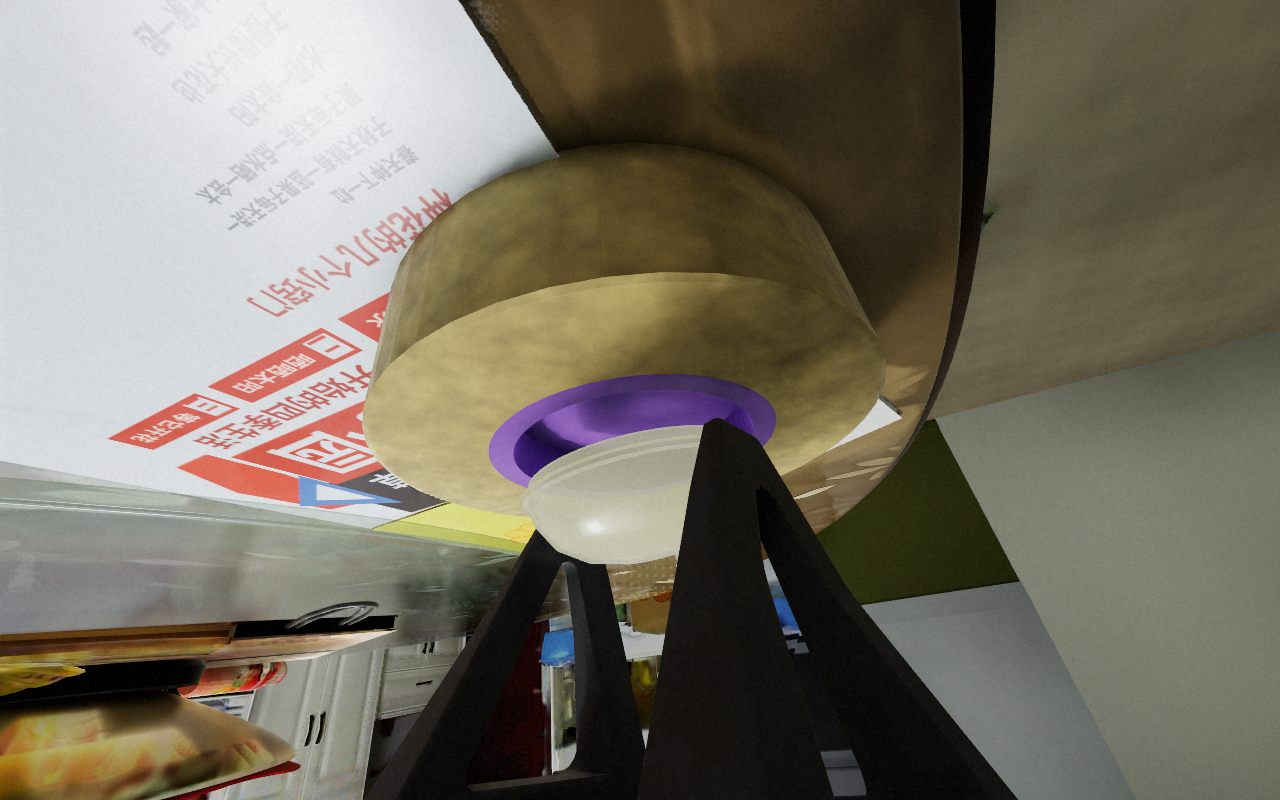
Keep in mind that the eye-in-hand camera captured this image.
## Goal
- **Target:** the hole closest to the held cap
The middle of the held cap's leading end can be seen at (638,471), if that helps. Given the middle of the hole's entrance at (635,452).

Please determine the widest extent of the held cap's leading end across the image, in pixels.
221 px
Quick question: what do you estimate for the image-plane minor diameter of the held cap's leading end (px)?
64 px
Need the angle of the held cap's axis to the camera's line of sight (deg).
74°
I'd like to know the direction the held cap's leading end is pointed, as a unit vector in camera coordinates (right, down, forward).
[-0.21, -0.88, 0.43]
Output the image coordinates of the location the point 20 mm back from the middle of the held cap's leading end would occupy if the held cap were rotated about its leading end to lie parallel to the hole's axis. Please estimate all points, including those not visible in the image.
(649,554)
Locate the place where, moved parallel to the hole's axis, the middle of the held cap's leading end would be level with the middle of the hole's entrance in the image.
(635,444)
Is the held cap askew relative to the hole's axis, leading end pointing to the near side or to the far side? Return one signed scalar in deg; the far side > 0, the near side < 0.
-4
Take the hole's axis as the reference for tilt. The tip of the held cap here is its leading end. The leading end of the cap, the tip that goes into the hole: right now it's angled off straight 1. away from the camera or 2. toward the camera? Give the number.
2
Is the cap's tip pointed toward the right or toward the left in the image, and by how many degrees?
Toward the left, 5°
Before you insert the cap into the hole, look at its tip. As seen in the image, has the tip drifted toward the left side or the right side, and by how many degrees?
The left side, 5 degrees
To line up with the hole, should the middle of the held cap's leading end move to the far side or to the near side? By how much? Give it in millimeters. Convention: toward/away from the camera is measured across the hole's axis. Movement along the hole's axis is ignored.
Far side, 4.8 mm
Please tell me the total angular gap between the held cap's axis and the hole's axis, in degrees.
7°
